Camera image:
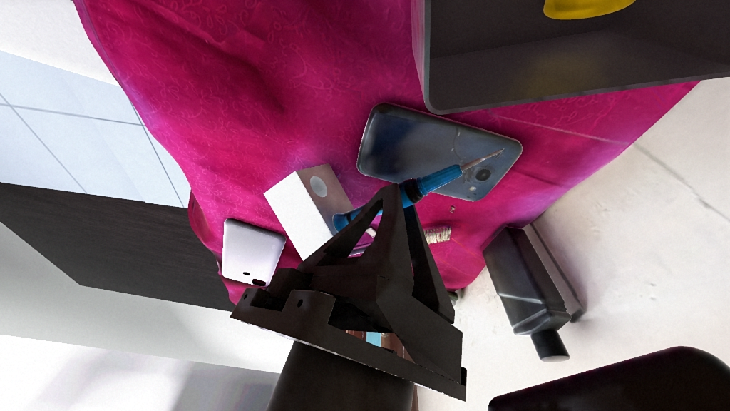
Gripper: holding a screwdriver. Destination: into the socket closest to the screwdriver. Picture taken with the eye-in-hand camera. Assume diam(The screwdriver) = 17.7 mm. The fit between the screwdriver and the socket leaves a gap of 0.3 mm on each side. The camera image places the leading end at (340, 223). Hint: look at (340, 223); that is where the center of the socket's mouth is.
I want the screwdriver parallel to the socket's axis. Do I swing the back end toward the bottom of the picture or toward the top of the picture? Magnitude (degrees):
1° up

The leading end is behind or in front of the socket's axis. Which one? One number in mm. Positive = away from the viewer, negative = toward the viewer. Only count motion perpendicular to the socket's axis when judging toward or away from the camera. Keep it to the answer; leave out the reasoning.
-1.7

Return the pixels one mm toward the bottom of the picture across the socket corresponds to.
1.2

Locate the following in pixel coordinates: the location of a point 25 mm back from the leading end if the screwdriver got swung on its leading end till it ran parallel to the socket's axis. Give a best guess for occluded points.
(365, 211)

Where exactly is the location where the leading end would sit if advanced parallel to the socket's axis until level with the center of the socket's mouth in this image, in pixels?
(339, 224)
